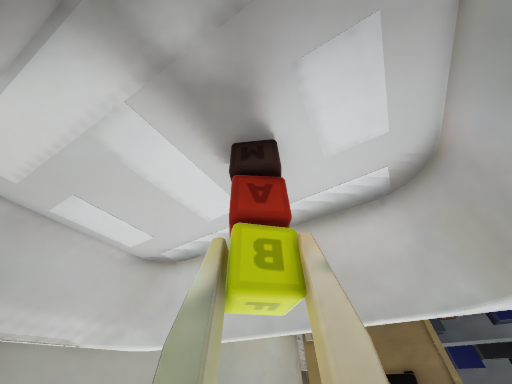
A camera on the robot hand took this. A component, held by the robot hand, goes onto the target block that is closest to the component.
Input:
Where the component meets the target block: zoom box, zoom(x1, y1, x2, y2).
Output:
zoom(170, 180, 310, 320)
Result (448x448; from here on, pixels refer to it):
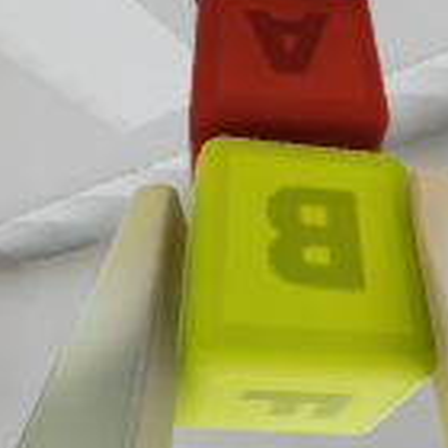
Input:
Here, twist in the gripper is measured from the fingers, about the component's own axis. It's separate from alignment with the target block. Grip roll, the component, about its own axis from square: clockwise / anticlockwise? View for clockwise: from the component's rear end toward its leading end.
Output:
Clockwise
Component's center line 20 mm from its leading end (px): (289, 304)
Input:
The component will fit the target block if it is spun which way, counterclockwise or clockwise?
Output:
counterclockwise
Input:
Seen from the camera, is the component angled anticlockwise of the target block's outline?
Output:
No
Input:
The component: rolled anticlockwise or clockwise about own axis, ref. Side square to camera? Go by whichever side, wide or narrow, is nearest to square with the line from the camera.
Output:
Clockwise
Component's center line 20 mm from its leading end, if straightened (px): (292, 305)
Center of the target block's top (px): (283, 176)
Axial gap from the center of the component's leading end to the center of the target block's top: 3 mm
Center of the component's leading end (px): (287, 192)
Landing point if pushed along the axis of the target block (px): (286, 179)
